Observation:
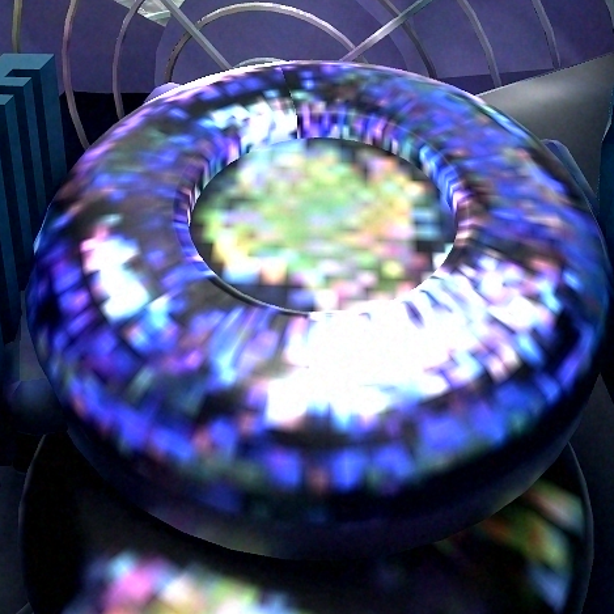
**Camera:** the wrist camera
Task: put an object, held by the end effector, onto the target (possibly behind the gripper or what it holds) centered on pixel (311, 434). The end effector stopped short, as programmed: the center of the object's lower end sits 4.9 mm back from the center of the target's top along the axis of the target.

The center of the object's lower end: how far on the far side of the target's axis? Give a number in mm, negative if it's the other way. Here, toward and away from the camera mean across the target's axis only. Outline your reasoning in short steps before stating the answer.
Lower end at (320, 304), target at (311, 434)
Gap along the axis ≈ 4.9 mm
Pushed straight on, it lands at (318, 347)
Its miss has a component of 86.4 px to the far side
Scale that way ≈ 8.91 px/mm
Offset = 86.4 / 8.91 = 9.7 mm
=> 9.7
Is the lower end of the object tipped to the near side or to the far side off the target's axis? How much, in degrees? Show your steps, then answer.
If it were straight, the object would be seen about 50° from end-on
It's seen about 39° from end-on
Its top leans 50 - 39 = 11° to the near side, so its lower end points to the far side
=> Far side, 11°
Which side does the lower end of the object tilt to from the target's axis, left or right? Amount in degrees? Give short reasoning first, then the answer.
Lower end at (320, 304)
10 mm back along its center line: (322, 220)
If it were straight, that would be at (325, 205)
The difference has a component of 1.6 px left
At about 13.07 px/mm, that's 1.6 / 13.07 = 0.1 mm
Its top leans asin(0.1 / 10) = 1° that way, so its lower end points right
=> Right, 1°
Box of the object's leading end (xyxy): [43, 129, 594, 570]
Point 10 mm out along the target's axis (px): (315, 337)
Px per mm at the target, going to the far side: 9.9
